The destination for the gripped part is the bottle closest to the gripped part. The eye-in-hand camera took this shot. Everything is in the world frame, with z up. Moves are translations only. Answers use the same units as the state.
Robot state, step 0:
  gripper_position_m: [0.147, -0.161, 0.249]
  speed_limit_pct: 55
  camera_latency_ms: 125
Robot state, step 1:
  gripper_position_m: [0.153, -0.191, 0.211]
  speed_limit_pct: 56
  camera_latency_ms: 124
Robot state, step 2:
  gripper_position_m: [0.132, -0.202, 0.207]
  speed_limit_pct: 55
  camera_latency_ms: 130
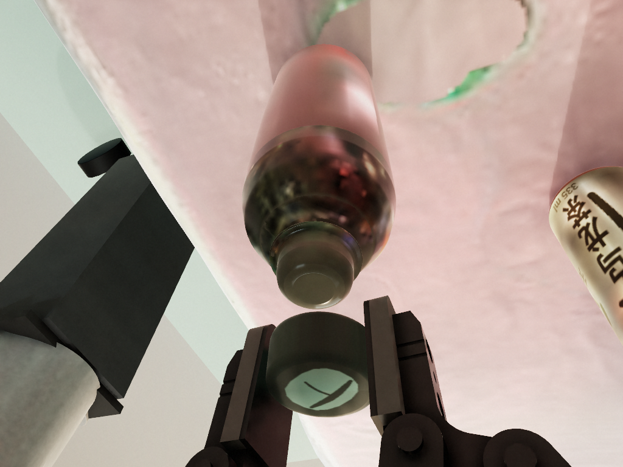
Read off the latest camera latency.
130 ms

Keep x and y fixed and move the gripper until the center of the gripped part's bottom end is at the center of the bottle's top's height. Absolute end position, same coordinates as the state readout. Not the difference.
[0.132, -0.202, 0.185]

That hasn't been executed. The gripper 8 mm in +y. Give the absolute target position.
[0.132, -0.194, 0.207]
